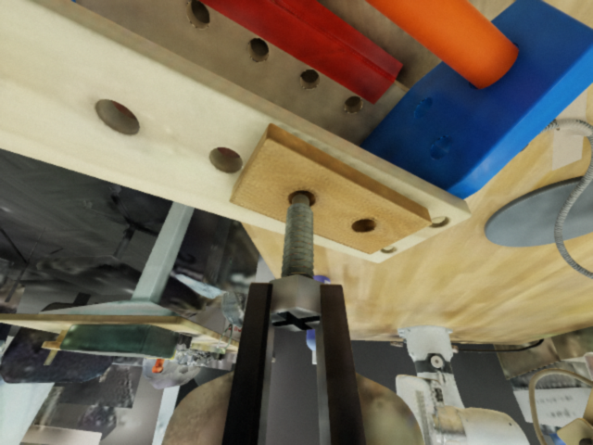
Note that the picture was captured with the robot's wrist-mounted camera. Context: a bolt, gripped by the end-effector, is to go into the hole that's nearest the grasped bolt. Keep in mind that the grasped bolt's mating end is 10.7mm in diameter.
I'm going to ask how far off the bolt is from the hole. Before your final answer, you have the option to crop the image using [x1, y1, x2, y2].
[230, 170, 370, 310]
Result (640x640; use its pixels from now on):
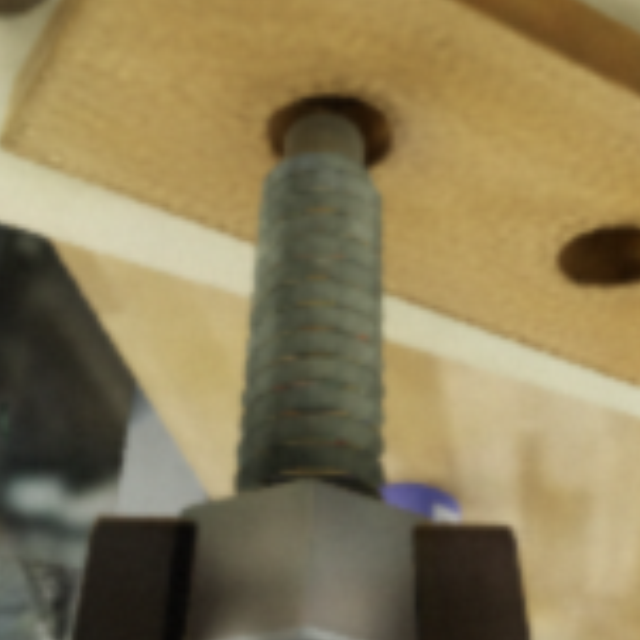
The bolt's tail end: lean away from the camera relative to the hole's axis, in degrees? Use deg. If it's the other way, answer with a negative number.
-7
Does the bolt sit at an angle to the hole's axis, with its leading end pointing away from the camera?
Yes
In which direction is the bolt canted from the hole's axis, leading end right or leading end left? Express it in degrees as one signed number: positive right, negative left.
0
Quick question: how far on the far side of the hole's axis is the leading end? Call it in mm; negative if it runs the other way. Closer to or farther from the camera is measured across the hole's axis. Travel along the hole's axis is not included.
-1.8
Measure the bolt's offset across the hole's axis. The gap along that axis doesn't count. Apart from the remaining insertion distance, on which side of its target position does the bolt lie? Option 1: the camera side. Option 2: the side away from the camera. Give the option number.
1
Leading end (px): [324, 139]
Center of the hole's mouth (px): [330, 139]
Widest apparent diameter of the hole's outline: 126 px
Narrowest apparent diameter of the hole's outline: 81 px
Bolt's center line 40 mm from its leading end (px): [307, 531]
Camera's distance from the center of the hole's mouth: 10.7 cm
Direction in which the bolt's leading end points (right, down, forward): [0.04, -0.75, 0.66]
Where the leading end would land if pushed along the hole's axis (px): [324, 126]
